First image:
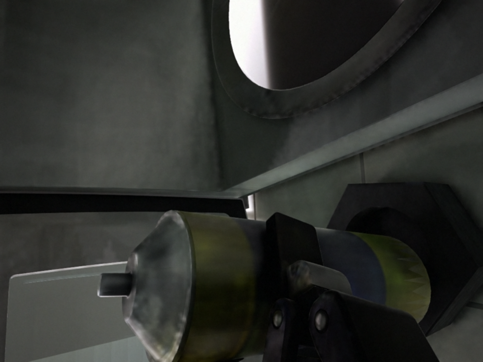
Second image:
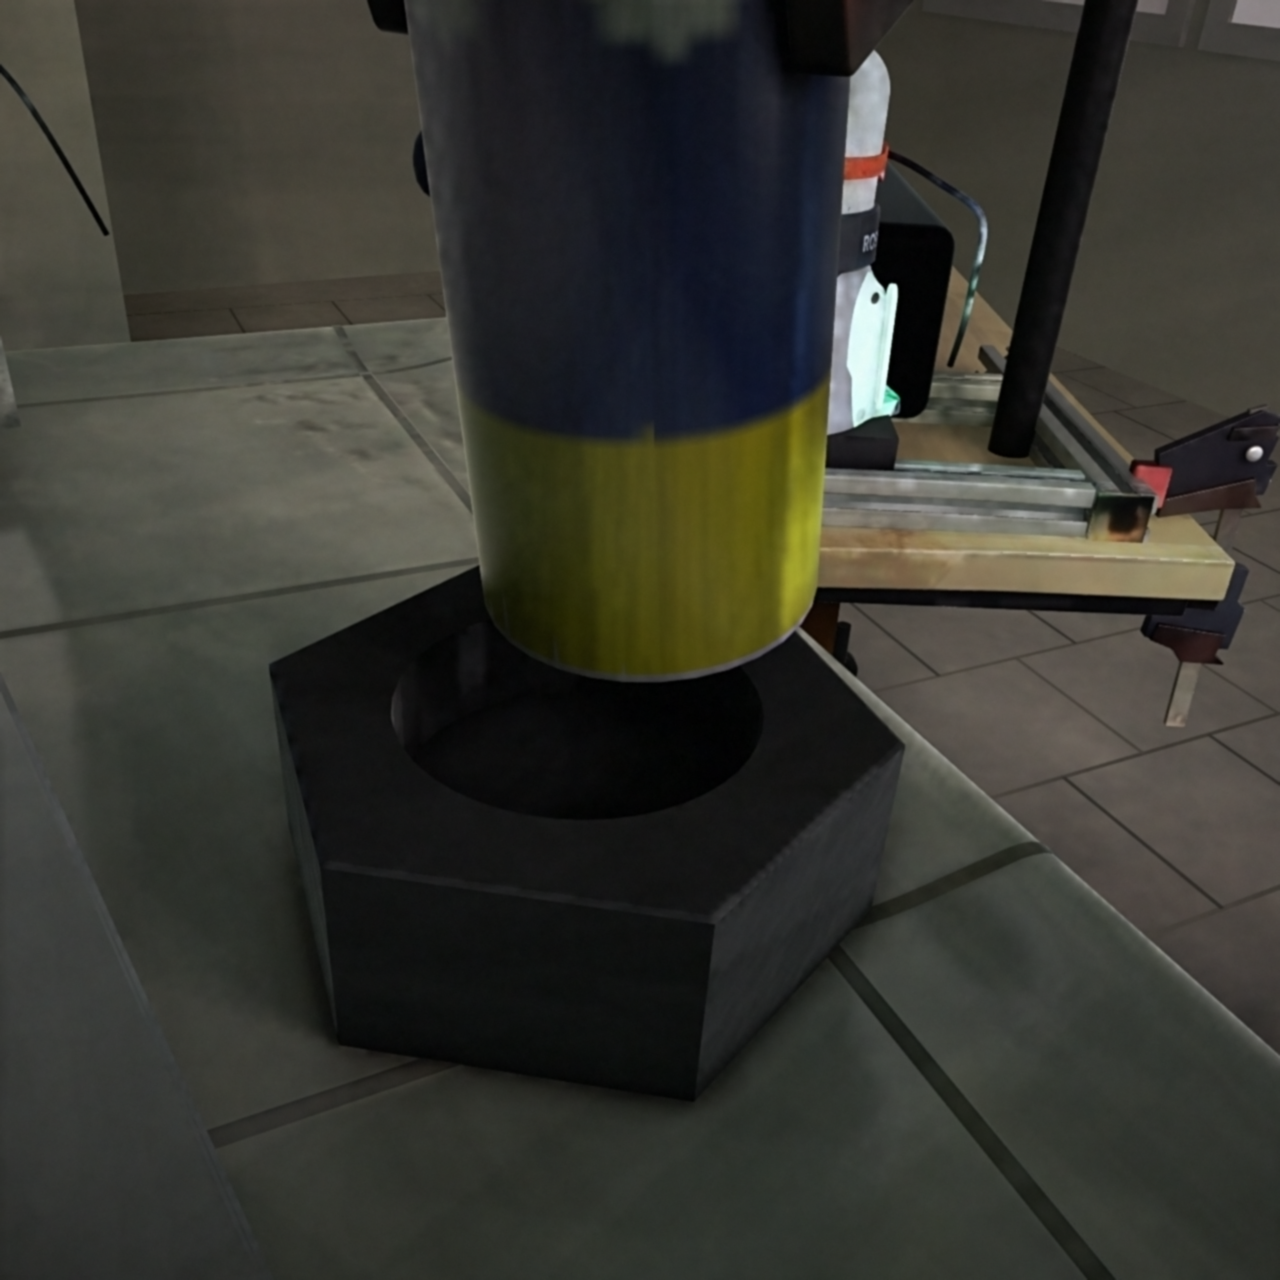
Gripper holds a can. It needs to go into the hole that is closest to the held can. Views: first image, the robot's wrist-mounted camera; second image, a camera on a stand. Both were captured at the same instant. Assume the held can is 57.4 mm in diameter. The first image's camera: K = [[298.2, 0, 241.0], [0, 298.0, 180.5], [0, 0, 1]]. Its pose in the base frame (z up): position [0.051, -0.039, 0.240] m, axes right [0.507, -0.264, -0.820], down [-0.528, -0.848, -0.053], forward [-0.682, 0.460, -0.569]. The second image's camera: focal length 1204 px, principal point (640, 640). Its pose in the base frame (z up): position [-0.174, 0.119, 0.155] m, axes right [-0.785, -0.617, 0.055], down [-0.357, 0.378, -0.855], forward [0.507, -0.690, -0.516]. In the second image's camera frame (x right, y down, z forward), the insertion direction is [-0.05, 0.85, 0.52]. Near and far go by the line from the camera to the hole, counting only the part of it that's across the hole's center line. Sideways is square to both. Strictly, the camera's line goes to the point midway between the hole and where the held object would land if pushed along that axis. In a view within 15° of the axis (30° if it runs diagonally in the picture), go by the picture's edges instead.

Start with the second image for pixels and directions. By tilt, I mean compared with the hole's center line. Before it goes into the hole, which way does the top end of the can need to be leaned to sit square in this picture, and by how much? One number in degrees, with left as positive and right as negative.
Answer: -5°
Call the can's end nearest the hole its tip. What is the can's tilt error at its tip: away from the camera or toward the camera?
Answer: The tip is off by 5° away from the camera.
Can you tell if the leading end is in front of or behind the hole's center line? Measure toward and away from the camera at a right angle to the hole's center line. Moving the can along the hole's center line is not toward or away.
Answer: behind
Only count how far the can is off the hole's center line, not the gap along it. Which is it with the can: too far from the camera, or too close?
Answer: Too far from the camera, 15.2 mm.
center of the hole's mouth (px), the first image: (381, 251)
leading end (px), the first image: (382, 281)
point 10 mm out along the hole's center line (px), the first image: (373, 252)
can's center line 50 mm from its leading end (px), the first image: (327, 282)
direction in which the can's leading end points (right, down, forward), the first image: [0.84, 0.17, 0.51]
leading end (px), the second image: (649, 581)
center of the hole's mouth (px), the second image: (579, 700)
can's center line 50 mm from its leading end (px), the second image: (639, 302)
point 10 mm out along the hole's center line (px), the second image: (580, 650)
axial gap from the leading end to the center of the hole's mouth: 15.2 mm
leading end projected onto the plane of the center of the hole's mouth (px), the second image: (644, 656)
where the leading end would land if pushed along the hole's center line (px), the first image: (395, 278)
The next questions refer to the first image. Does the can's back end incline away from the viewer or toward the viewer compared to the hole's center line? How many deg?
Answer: away, 1°
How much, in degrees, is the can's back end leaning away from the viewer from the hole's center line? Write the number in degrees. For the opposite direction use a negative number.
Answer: +1
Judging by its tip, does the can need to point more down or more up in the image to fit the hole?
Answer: up
